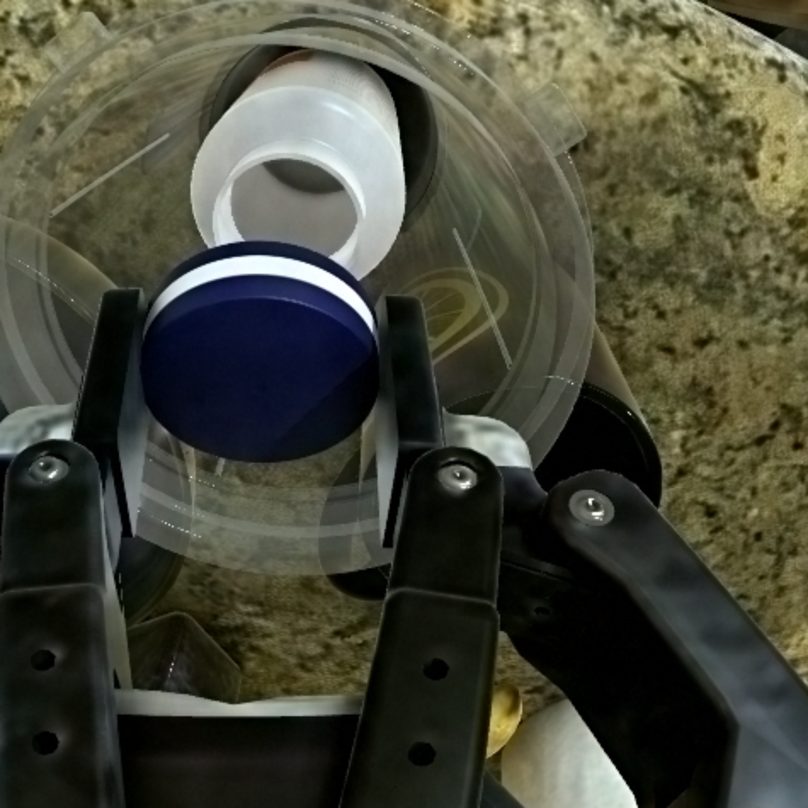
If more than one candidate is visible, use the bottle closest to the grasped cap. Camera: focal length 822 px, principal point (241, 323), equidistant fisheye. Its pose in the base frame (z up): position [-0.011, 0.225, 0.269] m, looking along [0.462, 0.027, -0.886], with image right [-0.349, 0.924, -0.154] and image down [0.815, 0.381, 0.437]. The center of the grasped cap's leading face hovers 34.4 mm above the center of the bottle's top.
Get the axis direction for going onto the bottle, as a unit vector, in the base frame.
[0.00, 0.00, -1.00]
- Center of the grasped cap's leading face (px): (261, 332)
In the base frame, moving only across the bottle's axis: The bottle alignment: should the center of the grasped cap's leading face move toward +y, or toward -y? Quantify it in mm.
-y, 1.8 mm
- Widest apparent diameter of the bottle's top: 152 px
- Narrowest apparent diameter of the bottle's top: 141 px
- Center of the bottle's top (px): (287, 227)
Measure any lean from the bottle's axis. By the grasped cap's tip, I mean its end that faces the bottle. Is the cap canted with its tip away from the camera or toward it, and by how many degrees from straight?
Tip toward the camera, 14°
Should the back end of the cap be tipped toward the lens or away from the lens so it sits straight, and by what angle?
Toward the lens, 14°
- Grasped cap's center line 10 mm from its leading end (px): (259, 374)
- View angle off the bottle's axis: 20°
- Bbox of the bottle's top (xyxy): [212, 152, 364, 297]
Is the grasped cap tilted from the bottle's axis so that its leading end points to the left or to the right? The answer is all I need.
Left
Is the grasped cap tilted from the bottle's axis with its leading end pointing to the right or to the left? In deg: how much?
Left, 10°
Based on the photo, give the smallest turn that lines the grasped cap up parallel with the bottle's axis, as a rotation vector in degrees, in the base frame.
[11, -13, 0]
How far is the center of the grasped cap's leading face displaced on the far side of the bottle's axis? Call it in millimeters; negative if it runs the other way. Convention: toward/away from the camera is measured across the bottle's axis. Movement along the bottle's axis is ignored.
7.3
